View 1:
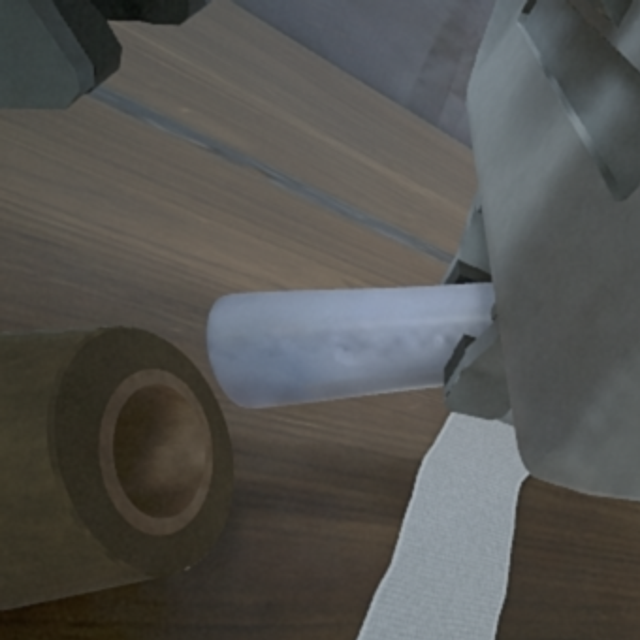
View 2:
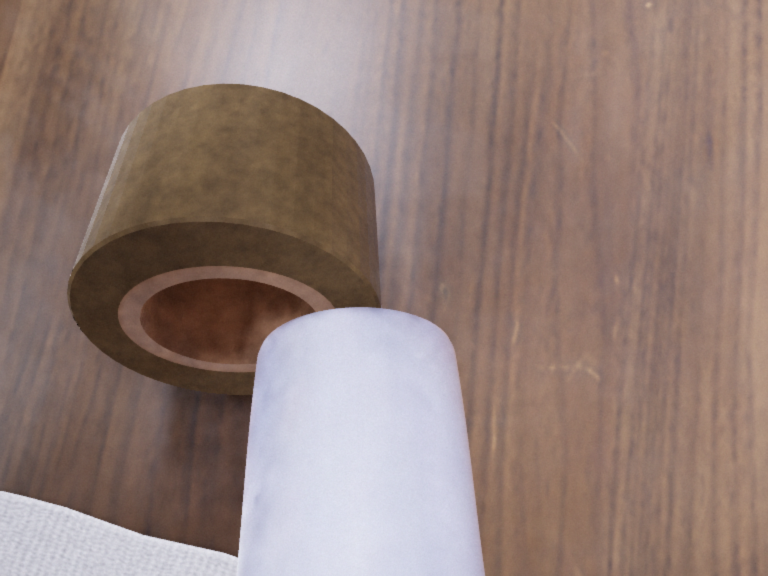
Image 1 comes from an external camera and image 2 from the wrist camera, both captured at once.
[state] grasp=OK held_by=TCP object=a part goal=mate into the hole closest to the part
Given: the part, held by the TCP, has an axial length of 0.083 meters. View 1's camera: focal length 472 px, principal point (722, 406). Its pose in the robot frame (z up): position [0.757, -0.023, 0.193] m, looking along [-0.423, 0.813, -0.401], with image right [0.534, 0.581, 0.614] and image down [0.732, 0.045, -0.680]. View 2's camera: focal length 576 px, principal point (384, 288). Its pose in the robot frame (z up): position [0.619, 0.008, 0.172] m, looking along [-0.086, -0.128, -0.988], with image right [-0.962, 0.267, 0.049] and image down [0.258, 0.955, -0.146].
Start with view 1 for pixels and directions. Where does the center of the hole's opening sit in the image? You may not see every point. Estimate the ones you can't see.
(164, 449)

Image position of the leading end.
(238, 351)

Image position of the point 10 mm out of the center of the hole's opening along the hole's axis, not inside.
(217, 442)

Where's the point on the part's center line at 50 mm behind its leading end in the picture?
(442, 335)

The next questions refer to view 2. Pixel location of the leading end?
(357, 353)

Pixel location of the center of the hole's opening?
(232, 325)

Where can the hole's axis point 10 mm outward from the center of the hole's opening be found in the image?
(226, 368)

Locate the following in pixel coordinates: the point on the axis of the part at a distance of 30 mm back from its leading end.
(360, 525)

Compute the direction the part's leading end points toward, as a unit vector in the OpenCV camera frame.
[-0.05, -0.78, 0.62]

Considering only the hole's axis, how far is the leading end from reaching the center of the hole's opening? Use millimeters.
13 mm

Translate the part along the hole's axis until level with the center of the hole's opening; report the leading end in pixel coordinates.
(355, 295)

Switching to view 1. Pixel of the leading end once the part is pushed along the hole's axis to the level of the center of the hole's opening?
(174, 356)

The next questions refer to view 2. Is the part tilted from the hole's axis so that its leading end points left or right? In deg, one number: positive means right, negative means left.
0

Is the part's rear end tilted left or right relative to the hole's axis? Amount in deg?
0°

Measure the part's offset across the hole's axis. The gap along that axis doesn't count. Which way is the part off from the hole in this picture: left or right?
right

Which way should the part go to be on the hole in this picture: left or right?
left

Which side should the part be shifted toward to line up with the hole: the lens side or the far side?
the far side

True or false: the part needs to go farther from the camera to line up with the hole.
True

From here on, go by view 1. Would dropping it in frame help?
Yes

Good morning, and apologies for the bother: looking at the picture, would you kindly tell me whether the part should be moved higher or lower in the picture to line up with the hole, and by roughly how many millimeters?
Lower, by 24 mm

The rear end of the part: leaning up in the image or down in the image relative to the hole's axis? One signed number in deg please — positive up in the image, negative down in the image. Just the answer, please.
0
